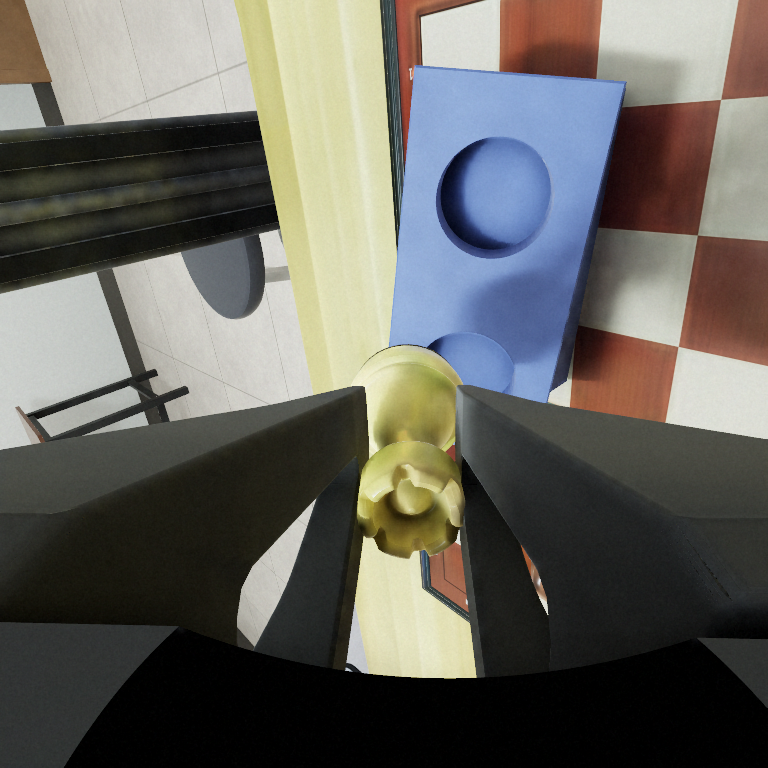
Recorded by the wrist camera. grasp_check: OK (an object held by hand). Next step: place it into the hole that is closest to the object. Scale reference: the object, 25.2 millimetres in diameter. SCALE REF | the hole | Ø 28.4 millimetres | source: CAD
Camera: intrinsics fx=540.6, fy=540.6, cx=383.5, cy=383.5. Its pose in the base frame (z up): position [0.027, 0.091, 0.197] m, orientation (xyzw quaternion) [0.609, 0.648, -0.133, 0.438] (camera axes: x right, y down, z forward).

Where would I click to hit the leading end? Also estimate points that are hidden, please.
(406, 393)
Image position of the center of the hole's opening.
(464, 379)
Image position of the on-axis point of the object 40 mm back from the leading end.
(411, 510)
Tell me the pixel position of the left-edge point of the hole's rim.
(415, 367)
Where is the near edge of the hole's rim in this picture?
(476, 333)
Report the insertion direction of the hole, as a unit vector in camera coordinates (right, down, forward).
[0.19, -0.42, 0.88]
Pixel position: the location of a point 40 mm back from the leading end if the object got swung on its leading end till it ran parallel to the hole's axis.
(365, 506)
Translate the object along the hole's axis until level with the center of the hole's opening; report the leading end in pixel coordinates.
(426, 336)
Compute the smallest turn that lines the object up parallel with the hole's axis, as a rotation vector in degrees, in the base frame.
[10, -1, 1]
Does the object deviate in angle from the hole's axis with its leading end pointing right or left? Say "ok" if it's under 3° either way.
Left
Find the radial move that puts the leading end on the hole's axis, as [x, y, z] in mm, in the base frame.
[13.3, 7.7, -5.6]
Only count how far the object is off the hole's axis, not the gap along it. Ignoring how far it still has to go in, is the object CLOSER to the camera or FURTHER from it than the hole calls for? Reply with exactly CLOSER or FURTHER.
CLOSER
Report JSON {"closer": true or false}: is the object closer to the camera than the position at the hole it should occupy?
{"closer": true}
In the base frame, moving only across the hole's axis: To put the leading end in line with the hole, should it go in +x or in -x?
+x
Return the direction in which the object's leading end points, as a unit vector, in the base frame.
[-0.03, -0.72, -0.69]
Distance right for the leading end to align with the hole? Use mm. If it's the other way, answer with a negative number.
13.1
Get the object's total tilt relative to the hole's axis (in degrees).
10°
